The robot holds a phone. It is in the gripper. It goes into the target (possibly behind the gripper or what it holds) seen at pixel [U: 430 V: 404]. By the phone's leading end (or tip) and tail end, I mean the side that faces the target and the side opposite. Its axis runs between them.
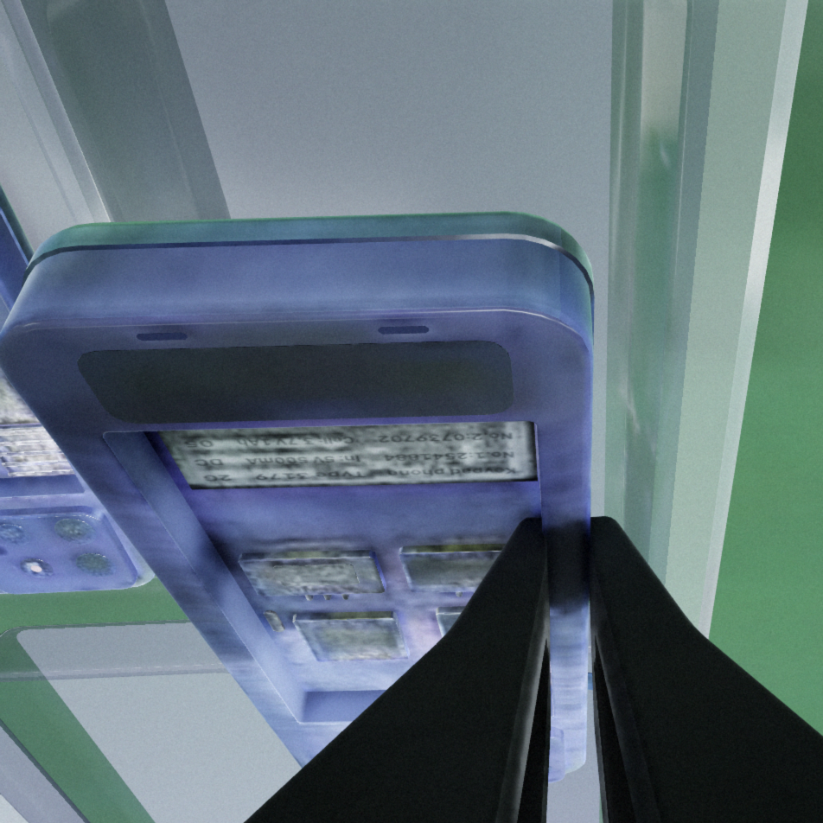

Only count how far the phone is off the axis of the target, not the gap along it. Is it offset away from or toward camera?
Toward
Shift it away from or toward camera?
Away
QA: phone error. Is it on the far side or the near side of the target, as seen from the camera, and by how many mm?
Near side, 1.2 mm
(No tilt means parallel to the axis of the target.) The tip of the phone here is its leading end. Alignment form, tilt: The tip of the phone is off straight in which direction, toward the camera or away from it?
The tip is off straight by 8.9° toward the camera.
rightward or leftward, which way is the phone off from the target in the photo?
rightward
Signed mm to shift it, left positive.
0.8 mm
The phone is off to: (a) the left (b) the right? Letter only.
b
